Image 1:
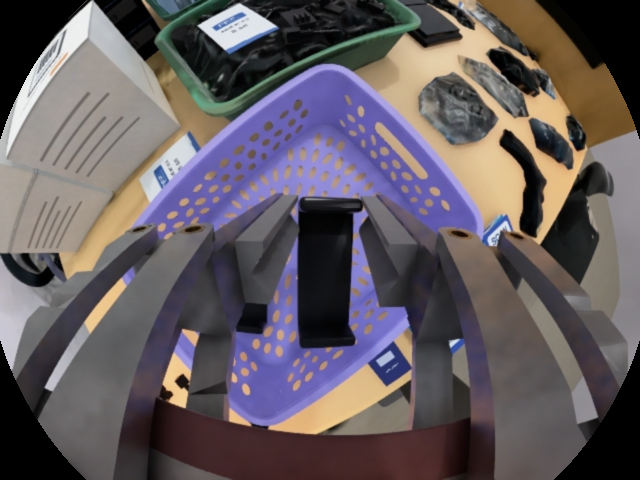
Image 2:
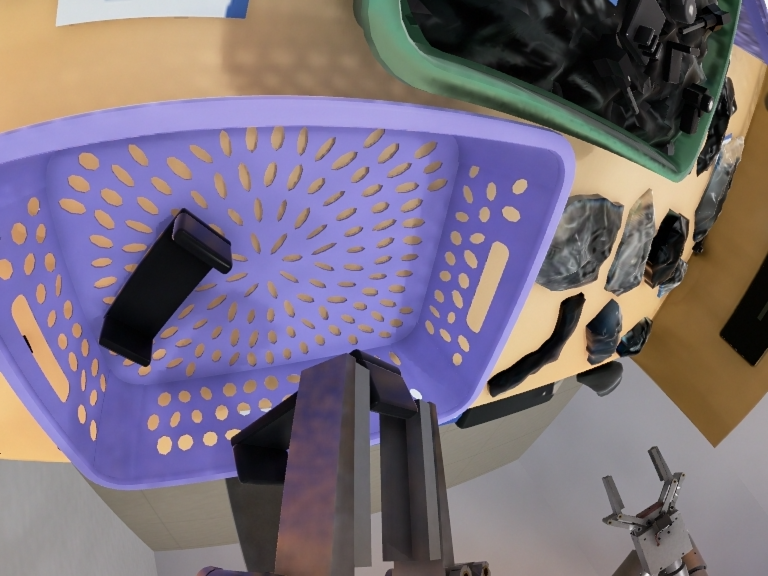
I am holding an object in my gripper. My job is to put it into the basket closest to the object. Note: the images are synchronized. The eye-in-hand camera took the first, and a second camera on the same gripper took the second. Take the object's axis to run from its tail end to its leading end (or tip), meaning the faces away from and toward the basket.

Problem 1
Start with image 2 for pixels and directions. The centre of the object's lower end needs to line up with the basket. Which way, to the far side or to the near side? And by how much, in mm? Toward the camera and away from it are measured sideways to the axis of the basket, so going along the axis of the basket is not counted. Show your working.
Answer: Leading end at (309, 406), basket at (289, 358)
Gap along the axis ≈ 7.7 mm
Pushed straight in, it lands at (304, 392)
Its miss has a component of 36.6 px to the far side
Scale that way ≈ 1.56 px/mm
Offset = 36.6 / 1.56 = 23.5 mm
Answer: 23.5 mm to the near side
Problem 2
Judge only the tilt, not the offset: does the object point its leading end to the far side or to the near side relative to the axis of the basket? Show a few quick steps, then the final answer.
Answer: If it were straight, the object would be seen about 56° from end-on
It's seen about 64° from end-on
Its tail end leans 64 - 56 = 8° to the far side, so its leading end points to the near side
Answer: near side
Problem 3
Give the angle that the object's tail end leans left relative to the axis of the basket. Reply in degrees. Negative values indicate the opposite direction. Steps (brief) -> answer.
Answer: Leading end at (309, 406)
10 mm back along its center line: (315, 427)
If it were straight, that would be at (316, 425)
The difference has a component of 1.0 px left
At about 2.49 px/mm, that's 1.0 / 2.49 = 0.4 mm
Its tail end leans asin(0.4 / 10) = 2° that way, so its leading end points right
Answer: 2
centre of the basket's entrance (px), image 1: (290, 245)
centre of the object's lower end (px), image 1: (324, 269)
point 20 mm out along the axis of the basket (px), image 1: (286, 245)
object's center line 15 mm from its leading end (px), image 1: (328, 275)
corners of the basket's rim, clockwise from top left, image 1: (116, 258), (331, 63), (484, 228), (261, 426)
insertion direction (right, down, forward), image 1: [-0.04, 0.02, 1.00]
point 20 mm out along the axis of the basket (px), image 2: (303, 399)
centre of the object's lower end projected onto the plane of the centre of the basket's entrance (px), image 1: (323, 267)
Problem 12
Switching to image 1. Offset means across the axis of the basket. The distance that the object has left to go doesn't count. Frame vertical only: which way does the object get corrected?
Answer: Toward the top
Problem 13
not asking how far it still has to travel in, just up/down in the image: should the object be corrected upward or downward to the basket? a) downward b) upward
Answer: b
